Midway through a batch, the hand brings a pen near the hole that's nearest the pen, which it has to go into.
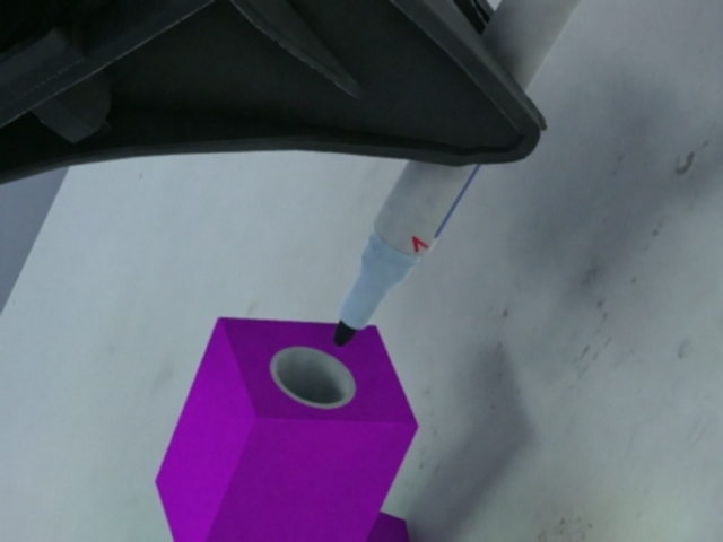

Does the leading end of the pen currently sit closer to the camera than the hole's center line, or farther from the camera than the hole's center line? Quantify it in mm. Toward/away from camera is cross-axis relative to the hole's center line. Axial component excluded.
farther, 1.4 mm
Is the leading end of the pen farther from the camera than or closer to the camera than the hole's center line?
farther
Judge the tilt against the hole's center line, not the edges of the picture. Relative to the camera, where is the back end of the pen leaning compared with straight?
Away from the camera
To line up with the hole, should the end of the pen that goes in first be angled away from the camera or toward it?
away
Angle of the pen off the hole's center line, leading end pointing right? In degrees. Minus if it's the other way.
-6
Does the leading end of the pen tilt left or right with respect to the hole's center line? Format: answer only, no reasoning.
left
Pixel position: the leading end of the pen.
[337, 344]
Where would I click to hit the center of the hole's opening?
[312, 377]
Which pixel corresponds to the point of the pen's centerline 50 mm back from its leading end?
[443, 165]
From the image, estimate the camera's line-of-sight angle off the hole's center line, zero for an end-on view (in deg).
52°
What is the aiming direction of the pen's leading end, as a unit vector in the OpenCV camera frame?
[-0.42, 0.72, 0.55]
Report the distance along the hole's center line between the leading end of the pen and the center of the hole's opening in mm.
9.2 mm
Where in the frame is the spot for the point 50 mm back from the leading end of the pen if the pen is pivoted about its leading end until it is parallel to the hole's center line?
[416, 157]
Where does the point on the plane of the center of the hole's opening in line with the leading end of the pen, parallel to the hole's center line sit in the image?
[323, 377]
